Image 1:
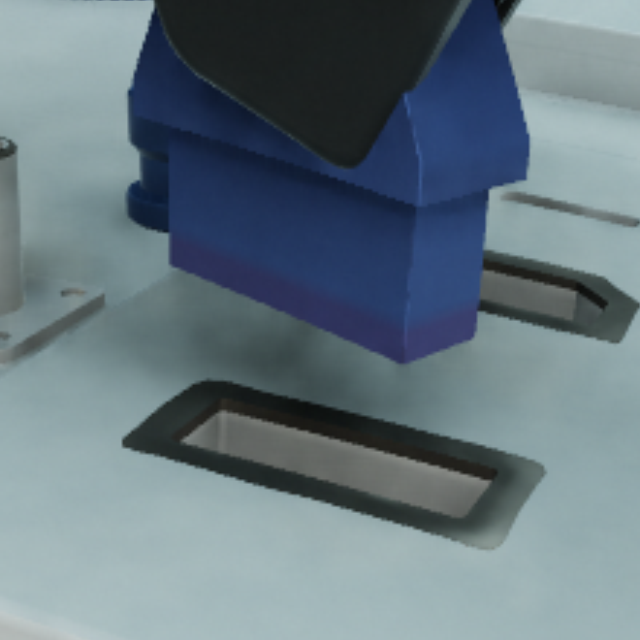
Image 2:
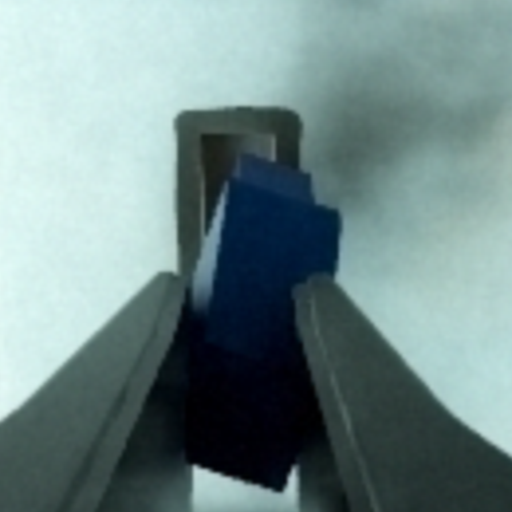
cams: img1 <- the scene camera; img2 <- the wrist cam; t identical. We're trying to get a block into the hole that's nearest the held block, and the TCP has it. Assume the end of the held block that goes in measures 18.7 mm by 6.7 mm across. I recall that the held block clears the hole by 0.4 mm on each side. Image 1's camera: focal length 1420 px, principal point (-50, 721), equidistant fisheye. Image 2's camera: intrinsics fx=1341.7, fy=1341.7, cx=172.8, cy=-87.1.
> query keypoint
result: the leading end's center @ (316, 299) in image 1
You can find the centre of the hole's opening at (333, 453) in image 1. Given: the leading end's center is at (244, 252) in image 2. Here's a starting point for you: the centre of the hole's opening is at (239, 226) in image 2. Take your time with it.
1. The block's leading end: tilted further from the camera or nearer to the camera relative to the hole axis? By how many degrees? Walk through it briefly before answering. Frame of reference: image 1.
If it were straight, the block would be seen about 70° from end-on
It's seen about 69° from end-on
Its back end leans 70 - 69 = 1° nearer to the camera, so its leading end points further from the camera
=> 1° further
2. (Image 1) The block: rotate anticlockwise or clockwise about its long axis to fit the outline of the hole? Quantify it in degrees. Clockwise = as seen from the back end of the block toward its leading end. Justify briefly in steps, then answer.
Across its leading end, its midline runs from (206, 255) to (441, 351)
Matched to the hole, that would run from (177, 268) to (465, 335)
So it's rolled about 19° clockwise
=> 19° anticlockwise
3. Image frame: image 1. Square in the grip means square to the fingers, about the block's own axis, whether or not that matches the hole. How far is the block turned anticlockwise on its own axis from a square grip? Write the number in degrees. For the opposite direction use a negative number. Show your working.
Across its leading end, its midline runs from (206, 255) to (441, 351)
Square in the fingers, that would run from (177, 268) to (465, 336)
So it's rolled about 19° clockwise
=> -19
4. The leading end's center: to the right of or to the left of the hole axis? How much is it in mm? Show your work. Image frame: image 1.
Leading end at (316, 299), hole at (333, 453)
Gap along the axis ≈ 9.5 mm
Pushed straight in, it lands at (308, 442)
Its miss has a component of 25.6 px to the left
Scale that way ≈ 16.18 px/mm
Offset = 25.6 / 16.18 = 1.6 mm
=> 1.6 mm left
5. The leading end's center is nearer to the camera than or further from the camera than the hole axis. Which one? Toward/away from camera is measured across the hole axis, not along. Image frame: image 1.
Further
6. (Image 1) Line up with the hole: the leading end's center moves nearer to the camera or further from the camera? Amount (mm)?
1.1 mm nearer
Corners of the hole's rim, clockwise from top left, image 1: (165, 439), (219, 396), (501, 469), (463, 520)
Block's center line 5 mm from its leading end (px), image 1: (320, 219)
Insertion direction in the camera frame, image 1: [0.07, 0.79, 0.61]
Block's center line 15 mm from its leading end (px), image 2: (244, 340)
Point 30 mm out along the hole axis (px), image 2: (241, 397)
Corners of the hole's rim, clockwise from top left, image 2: (198, 133), (276, 132), (279, 318), (203, 318)
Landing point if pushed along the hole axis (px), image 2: (243, 208)
